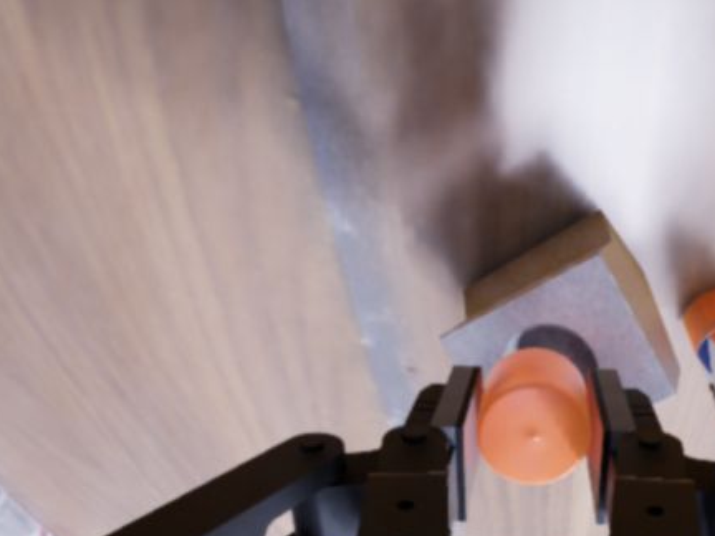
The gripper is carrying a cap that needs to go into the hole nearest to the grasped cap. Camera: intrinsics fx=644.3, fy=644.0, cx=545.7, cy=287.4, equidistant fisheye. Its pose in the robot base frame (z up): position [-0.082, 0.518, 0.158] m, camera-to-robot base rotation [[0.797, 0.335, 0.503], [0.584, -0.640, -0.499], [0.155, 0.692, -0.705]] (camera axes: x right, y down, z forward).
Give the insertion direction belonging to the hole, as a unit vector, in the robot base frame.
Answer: [0.61, -0.20, -0.77]

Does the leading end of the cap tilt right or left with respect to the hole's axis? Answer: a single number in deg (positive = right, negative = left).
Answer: -14.6

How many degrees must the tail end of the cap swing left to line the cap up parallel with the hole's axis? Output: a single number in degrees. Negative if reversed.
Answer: 14.6

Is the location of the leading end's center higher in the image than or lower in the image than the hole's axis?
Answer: Lower

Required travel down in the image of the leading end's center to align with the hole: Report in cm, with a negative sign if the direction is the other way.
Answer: -0.21

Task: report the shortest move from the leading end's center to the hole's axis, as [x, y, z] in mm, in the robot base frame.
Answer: [-0.8, 1.6, -1.0]

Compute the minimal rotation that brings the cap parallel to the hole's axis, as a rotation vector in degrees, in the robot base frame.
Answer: [6, -11, 8]

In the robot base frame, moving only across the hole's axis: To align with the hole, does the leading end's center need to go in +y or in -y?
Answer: +y
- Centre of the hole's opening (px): (549, 371)
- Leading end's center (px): (534, 397)
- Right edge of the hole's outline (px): (598, 375)
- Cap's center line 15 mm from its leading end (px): (533, 419)
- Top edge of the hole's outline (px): (549, 323)
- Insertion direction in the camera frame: [0.25, -0.20, 0.95]
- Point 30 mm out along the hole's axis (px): (518, 412)
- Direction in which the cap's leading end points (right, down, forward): [0.00, -0.20, 0.98]
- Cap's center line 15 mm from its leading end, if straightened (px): (518, 419)
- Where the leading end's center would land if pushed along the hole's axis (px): (548, 378)
